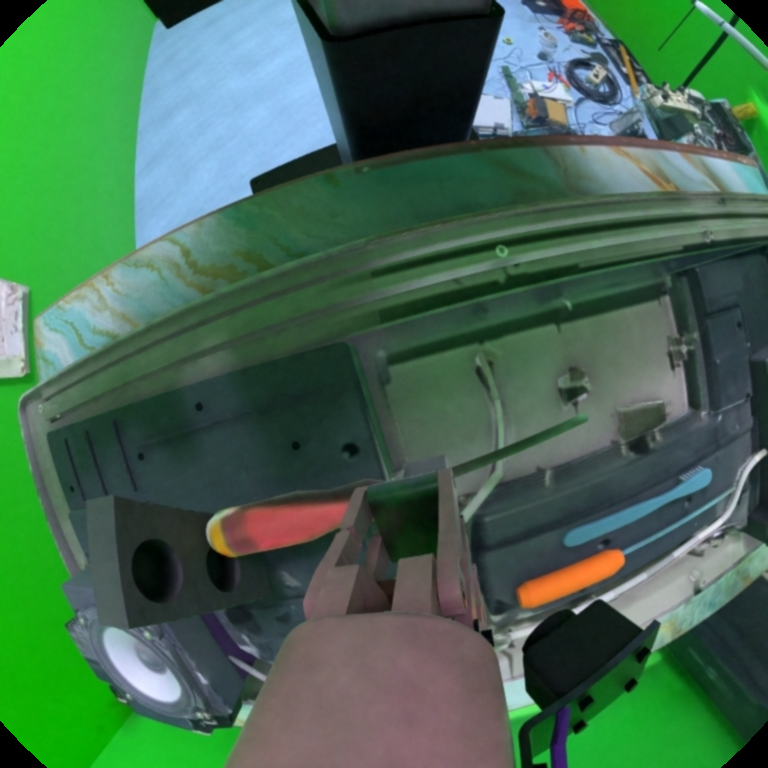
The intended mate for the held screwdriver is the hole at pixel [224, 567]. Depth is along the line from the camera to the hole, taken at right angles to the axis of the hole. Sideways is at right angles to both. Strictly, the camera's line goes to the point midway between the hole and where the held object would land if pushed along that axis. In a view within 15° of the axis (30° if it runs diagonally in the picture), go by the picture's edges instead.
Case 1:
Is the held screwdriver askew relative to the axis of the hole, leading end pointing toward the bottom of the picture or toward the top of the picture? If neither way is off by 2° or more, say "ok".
ok
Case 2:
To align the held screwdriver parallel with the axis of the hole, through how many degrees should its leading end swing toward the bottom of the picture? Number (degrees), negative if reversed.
-1
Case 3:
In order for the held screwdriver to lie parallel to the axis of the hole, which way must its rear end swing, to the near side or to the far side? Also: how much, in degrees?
0°
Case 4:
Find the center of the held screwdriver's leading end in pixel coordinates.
(217, 535)
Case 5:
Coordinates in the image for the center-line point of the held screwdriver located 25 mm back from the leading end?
(253, 528)
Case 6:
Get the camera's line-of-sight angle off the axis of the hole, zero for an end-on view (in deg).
54
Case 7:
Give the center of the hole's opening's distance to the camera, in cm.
21.6 cm
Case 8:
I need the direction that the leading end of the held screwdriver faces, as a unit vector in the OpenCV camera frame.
[-0.95, 0.30, 0.05]
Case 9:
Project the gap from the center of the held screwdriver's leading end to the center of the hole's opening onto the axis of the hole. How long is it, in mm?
1 mm
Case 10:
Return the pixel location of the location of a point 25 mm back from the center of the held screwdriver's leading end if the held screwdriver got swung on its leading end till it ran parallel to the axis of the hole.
(253, 529)
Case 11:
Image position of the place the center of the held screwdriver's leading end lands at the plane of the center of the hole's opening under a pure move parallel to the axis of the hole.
(216, 535)
